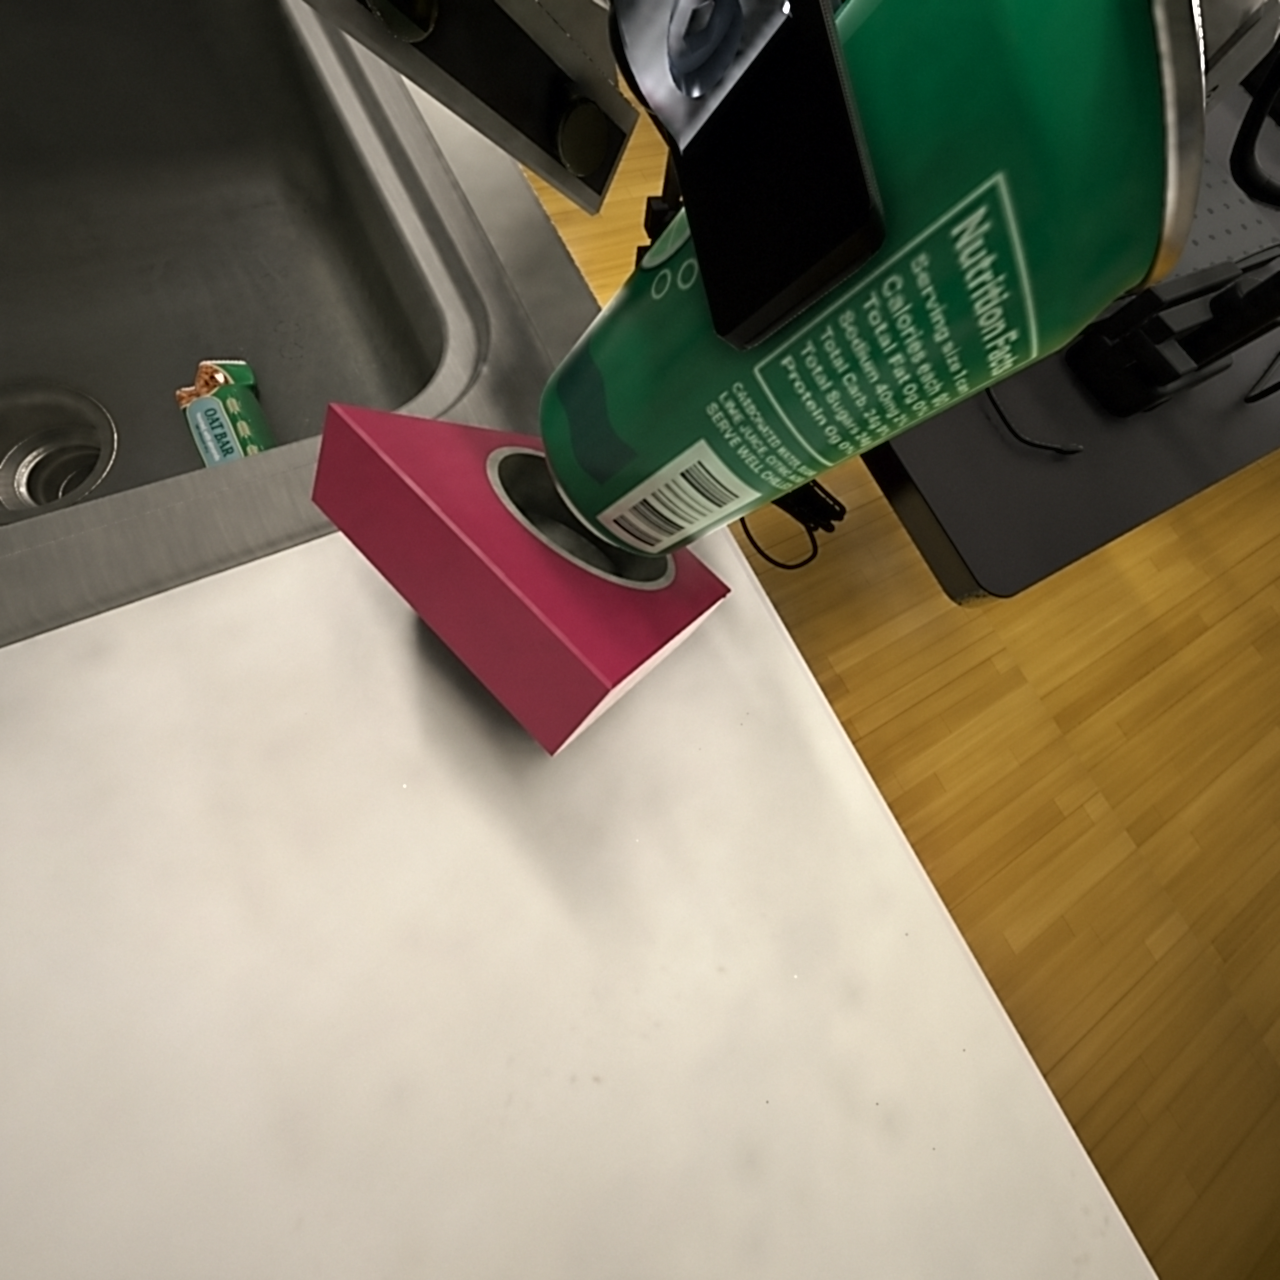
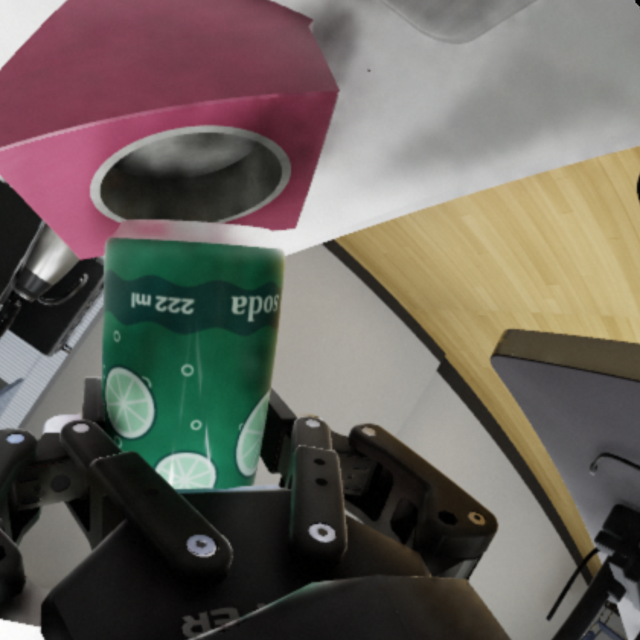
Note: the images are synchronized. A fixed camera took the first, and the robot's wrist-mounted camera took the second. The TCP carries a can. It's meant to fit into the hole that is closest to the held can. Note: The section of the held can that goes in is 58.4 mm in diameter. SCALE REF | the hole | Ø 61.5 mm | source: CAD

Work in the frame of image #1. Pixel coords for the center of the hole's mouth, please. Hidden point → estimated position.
(591, 514)
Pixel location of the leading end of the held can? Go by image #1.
(611, 476)
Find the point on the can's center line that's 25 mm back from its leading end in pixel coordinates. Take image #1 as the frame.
(671, 427)
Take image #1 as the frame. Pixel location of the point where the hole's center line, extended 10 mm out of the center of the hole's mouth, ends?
(607, 489)
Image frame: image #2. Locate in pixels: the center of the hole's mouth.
(191, 187)
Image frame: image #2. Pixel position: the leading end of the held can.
(196, 223)
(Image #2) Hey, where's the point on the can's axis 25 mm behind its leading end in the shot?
(192, 299)
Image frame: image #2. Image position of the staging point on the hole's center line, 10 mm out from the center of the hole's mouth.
(196, 213)
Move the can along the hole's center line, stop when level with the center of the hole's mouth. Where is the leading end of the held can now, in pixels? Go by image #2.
(189, 186)
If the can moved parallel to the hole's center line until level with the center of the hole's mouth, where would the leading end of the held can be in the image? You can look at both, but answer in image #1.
(588, 513)
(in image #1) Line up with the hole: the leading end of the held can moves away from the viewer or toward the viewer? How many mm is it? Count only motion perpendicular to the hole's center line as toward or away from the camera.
Away, 0.3 mm
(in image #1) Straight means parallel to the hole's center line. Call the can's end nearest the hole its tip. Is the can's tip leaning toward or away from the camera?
It's leaning away from the camera.
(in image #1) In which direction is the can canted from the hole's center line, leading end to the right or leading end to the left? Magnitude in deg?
Left, 15°
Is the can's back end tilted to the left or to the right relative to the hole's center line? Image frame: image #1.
Right
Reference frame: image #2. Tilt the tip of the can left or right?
Left
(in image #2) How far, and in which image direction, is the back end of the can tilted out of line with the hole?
12° to the left
